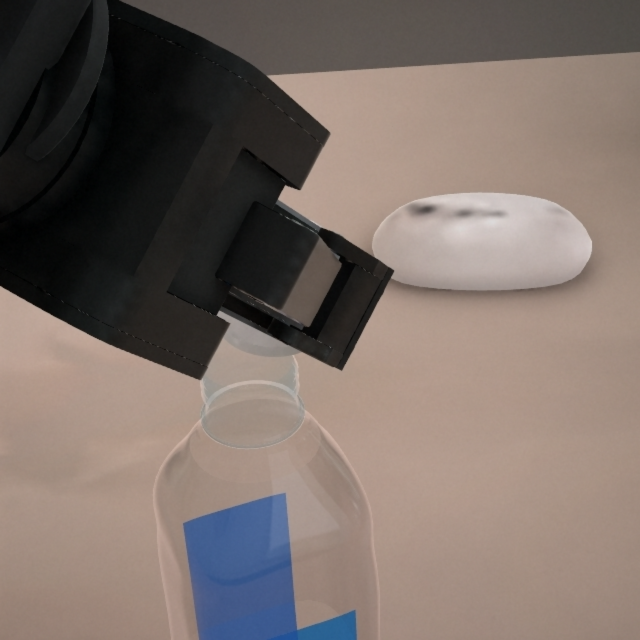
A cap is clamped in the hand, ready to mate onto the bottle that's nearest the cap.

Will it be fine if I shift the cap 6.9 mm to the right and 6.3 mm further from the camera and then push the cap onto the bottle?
Not yet. That move goes the wrong way. Tilt the cap's top 7 degrees to the left and 5 degrees further from the camera, pivoting on its lower end. Shift the cap 6.9 mm to the left and 6.3 mm further from the camera. Then guide it straight on.
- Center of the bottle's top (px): [248, 366]
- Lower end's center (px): [270, 321]
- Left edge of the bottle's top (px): [198, 371]
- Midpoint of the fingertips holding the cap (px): [289, 285]
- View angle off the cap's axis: 51 degrees
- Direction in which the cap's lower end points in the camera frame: [-0.08, 0.78, 0.63]
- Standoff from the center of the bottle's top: 18.5 mm
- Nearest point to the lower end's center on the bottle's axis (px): [243, 310]
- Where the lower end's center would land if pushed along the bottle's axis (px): [275, 378]
